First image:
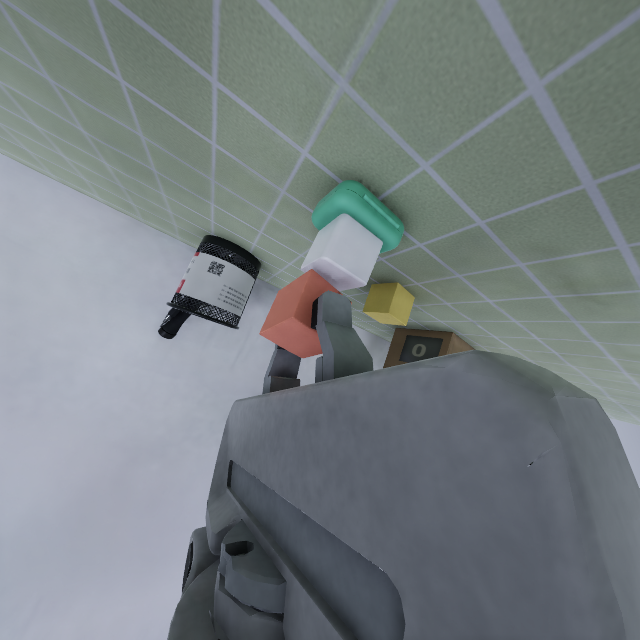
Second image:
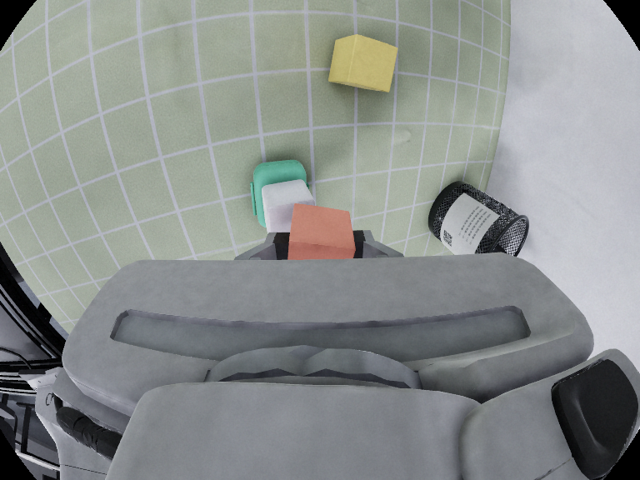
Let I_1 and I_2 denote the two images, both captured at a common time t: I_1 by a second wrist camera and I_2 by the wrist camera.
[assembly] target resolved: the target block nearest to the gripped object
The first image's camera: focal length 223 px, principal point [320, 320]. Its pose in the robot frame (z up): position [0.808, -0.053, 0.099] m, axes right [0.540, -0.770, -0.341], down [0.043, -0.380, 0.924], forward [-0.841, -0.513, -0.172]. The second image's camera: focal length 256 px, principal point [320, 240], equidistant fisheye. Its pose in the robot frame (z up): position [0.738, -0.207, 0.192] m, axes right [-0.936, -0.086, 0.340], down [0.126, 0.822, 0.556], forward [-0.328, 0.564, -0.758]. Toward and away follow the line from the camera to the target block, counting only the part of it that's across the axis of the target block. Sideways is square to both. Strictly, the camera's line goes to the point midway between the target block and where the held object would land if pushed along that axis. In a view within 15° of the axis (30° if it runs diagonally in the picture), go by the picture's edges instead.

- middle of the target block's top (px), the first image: [331, 277]
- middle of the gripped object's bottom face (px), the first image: [314, 296]
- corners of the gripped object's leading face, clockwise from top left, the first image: [278, 289], [311, 268], [352, 302], [316, 317]
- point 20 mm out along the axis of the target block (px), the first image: [320, 308]
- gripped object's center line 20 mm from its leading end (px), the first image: [306, 321]
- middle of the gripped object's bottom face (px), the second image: [318, 228]
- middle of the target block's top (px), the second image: [292, 224]
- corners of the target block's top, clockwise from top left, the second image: [265, 207], [315, 198], [316, 238], [271, 248]
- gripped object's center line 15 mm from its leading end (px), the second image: [317, 244]
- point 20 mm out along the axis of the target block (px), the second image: [300, 241]
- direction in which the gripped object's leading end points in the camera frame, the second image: [0.02, -0.66, 0.75]
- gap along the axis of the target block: 10.8 mm
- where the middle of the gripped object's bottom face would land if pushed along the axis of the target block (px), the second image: [313, 220]
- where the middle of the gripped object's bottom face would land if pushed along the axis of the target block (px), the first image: [320, 281]
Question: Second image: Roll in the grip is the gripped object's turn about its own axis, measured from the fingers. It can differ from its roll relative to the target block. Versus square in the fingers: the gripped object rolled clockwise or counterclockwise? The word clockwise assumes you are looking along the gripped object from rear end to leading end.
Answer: clockwise
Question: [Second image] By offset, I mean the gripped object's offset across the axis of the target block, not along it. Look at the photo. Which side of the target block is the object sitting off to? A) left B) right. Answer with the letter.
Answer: B
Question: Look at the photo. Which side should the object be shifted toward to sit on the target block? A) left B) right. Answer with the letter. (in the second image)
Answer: A
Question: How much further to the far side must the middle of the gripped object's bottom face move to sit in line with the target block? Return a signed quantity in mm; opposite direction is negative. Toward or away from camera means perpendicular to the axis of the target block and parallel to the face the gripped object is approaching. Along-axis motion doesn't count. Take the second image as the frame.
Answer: -5.7
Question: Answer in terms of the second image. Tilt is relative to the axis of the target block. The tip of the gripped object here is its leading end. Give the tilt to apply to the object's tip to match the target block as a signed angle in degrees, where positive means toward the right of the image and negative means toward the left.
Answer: -21°
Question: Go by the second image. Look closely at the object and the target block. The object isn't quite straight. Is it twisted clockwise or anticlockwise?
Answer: clockwise
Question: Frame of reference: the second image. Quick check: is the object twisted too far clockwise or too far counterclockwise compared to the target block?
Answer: clockwise
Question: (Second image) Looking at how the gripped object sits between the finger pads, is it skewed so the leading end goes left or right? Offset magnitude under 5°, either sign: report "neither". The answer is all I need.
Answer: neither
